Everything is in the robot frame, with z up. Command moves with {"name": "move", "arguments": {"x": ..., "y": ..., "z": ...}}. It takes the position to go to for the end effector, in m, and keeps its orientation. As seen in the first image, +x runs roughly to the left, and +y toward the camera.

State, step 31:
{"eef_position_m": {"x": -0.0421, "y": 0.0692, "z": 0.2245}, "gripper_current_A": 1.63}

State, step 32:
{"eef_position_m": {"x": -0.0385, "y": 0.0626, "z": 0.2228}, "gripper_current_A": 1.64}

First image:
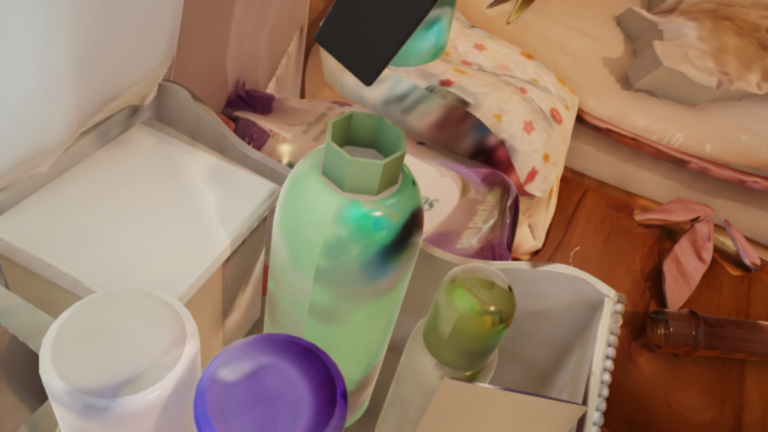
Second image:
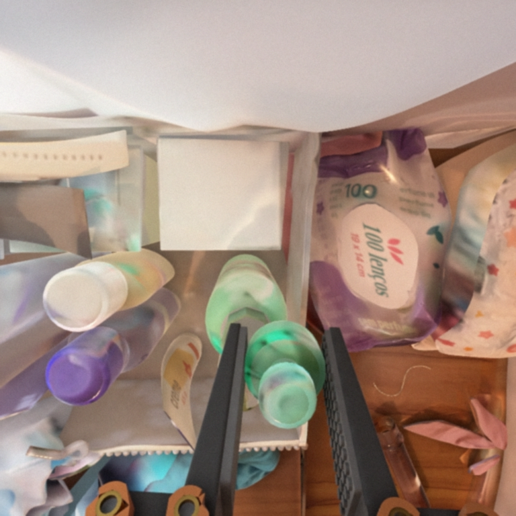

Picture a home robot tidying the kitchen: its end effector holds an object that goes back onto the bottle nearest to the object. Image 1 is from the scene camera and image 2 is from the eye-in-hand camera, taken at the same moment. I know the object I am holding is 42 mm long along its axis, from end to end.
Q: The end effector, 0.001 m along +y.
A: {"name": "move", "arguments": {"x": -0.0385, "y": 0.0636, "z": 0.2228}}
